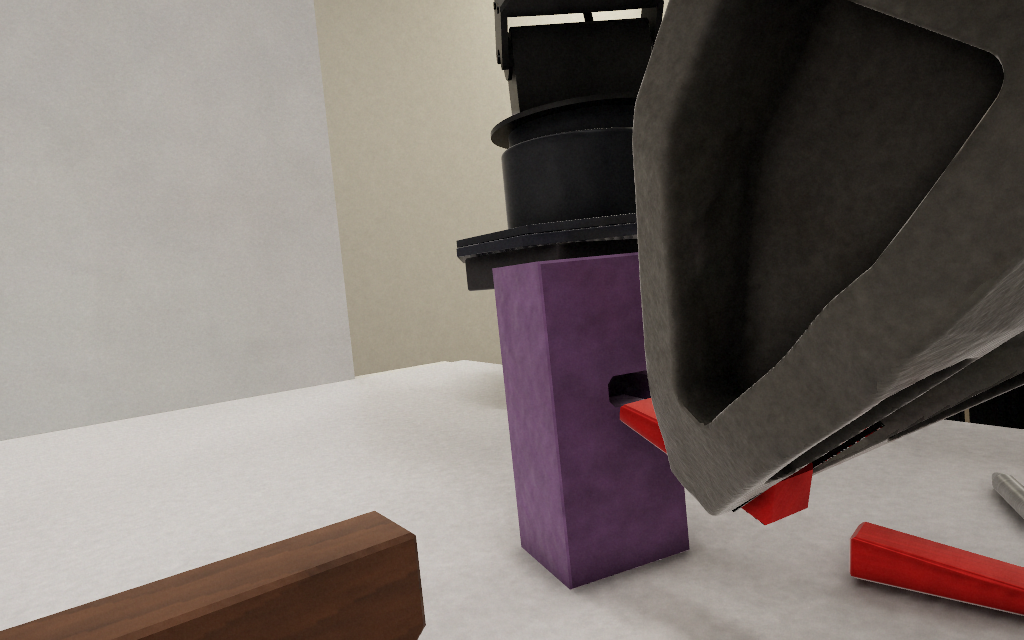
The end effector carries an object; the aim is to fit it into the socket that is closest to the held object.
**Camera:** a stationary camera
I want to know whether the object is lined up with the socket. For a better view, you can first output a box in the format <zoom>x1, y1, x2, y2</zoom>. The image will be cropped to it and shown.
<zoom>530, 310, 710, 490</zoom>
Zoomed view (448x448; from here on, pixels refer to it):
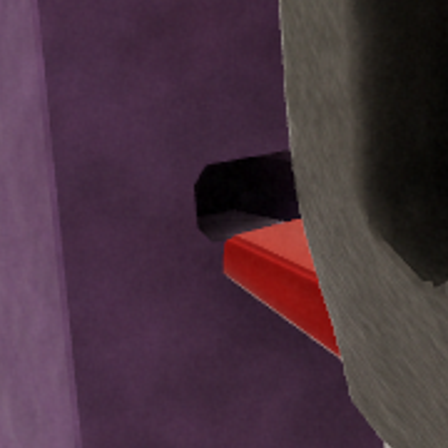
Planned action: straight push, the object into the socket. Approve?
Not yet. Tilt the object's rear end 11 deg up in the image and 8 deg toward the camera, pivoting on its leading end. Shift the object 4.2 mm up in the image and 6.1 mm away from the camera. Then slide it straight in.
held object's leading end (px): (266, 242)
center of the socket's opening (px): (253, 195)
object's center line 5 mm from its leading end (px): (301, 262)
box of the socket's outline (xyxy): [194, 150, 309, 241]
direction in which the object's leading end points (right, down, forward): [-0.47, -0.24, 0.85]
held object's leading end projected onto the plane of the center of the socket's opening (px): (194, 224)
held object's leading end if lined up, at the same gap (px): (327, 211)
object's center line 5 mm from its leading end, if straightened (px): (298, 251)
